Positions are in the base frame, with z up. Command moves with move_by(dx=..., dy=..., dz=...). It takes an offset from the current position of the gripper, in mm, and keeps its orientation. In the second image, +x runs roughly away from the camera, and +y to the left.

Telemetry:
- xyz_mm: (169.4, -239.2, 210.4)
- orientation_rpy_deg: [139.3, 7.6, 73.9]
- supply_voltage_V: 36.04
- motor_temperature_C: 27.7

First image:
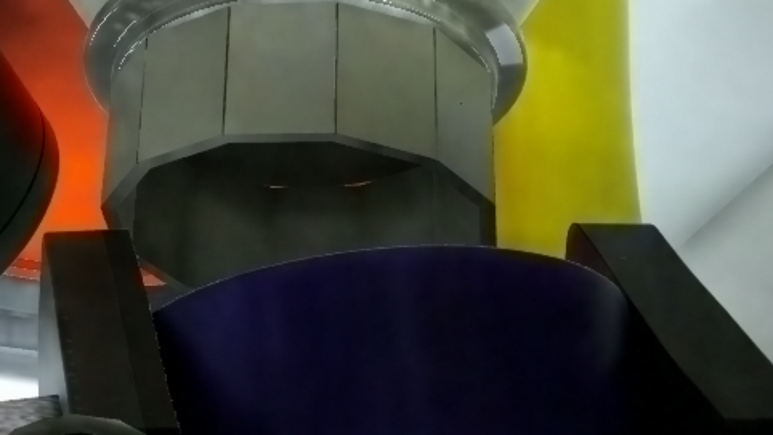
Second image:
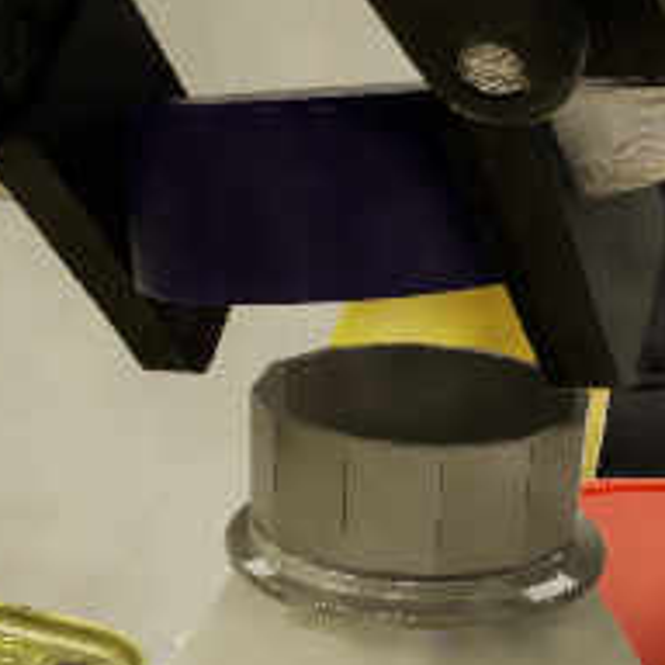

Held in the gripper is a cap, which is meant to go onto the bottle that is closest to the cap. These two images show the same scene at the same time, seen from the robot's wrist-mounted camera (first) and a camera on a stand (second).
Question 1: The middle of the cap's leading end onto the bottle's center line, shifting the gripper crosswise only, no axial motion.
move_by(dx=6.2, dy=-7.0, dz=0.0)
